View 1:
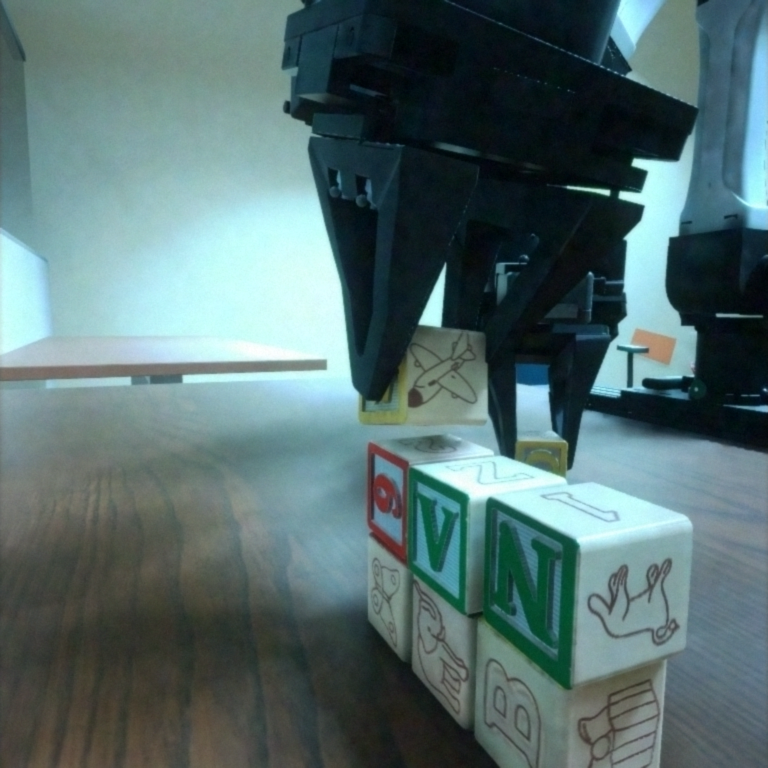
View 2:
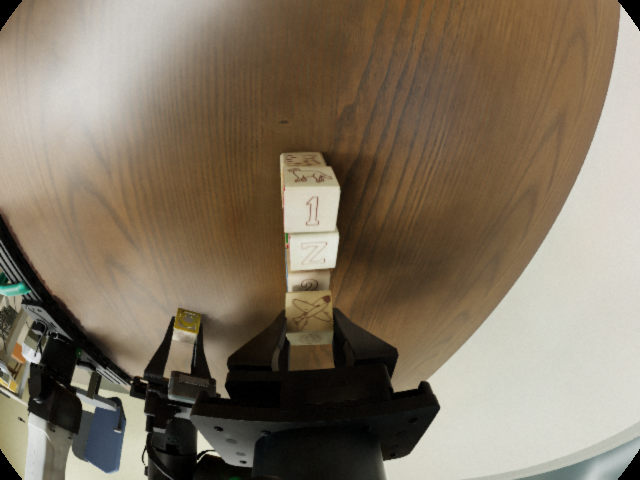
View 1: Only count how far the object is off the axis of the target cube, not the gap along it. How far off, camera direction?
5.5 mm too far from the camera.
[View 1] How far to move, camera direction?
5.5 mm toward the camera.
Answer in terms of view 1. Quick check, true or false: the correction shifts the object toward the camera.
True
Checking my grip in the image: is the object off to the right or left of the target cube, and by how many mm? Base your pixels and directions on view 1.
Left, 2.8 mm
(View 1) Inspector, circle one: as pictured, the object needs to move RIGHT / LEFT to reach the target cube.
Right
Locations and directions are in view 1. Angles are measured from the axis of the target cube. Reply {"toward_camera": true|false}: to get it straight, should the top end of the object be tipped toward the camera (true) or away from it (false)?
{"toward_camera": true}
